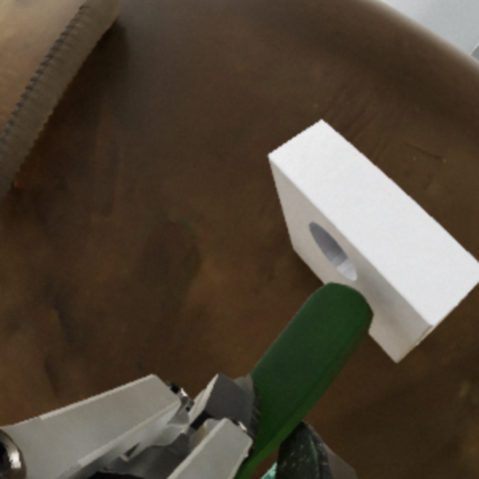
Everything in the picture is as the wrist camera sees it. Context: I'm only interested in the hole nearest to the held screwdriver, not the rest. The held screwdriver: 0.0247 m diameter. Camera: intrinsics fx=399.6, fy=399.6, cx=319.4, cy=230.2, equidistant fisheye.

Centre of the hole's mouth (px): (332, 251)
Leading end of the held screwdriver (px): (354, 295)
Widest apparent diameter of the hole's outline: 74 px
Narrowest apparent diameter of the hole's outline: 18 px
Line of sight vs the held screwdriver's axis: 68°
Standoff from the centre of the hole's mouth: 5 mm
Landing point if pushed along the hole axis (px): (365, 286)
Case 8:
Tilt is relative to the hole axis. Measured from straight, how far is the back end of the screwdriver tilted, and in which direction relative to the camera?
11°, toward the camera
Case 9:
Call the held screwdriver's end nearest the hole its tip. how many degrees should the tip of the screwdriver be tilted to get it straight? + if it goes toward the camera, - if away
+11°
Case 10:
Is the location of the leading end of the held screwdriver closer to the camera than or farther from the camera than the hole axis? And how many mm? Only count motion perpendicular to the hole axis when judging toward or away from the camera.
Unclear from this view: probably between 12 mm closer and 1 mm closer. I'd look again from closer, or from another side.
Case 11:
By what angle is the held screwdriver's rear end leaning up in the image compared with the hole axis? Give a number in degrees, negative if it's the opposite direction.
-11
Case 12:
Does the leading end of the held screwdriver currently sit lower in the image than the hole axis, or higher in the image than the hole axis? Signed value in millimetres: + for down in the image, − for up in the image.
+18
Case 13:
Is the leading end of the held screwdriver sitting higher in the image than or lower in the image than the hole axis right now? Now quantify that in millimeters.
Lower, 18 mm
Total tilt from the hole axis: 16°
